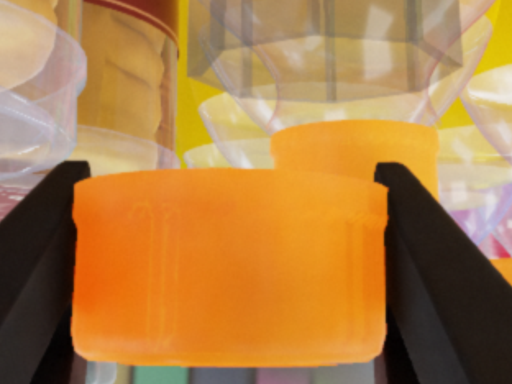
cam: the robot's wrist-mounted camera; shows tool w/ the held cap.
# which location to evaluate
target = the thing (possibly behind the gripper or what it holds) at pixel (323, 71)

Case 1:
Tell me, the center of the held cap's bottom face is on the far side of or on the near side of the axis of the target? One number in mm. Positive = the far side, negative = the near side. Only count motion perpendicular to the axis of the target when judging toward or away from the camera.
10
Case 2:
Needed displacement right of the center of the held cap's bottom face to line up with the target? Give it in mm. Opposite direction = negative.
9
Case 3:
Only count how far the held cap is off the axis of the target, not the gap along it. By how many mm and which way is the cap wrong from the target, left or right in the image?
9 mm left
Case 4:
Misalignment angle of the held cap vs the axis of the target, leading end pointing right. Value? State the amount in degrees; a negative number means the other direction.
1
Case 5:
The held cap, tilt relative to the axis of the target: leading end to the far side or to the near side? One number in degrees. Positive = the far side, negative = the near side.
-1
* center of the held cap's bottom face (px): (232, 191)
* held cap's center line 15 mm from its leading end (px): (229, 348)
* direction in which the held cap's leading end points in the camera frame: [0.01, -0.95, 0.31]
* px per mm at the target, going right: 10.5
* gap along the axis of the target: 10 mm
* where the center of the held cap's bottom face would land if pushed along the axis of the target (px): (233, 98)
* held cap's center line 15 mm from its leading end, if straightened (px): (231, 348)
